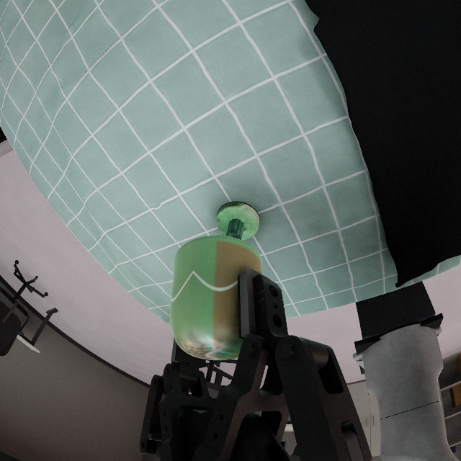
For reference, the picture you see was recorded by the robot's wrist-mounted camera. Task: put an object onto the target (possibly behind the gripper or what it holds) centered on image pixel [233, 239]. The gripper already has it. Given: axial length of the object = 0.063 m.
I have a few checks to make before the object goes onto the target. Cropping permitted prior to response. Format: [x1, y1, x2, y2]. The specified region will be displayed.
[160, 210, 300, 350]
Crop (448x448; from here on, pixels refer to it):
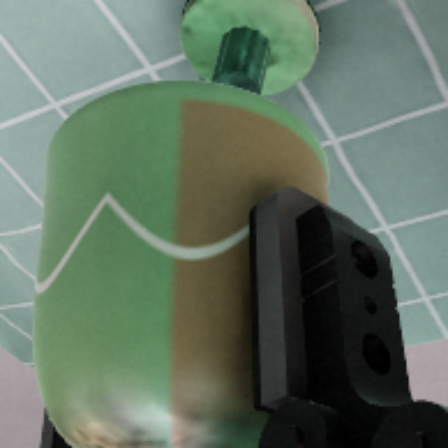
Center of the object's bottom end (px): (186, 179)
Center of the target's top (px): (234, 92)
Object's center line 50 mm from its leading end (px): (179, 399)
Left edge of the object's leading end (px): (46, 161)
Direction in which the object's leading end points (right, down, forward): [-0.01, -0.68, 0.73]
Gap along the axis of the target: 34.8 mm
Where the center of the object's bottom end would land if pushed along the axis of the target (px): (214, 77)
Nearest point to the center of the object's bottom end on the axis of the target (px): (210, 194)
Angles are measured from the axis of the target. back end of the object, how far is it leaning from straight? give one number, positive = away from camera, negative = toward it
+2.8°
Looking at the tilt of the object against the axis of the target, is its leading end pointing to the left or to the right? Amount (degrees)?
Left, 10.3°
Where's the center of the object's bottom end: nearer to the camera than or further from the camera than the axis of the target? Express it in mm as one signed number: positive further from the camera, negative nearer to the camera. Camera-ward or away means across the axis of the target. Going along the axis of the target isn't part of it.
-3.2
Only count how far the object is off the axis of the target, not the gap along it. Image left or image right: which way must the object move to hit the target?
Image right
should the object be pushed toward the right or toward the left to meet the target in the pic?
toward the right
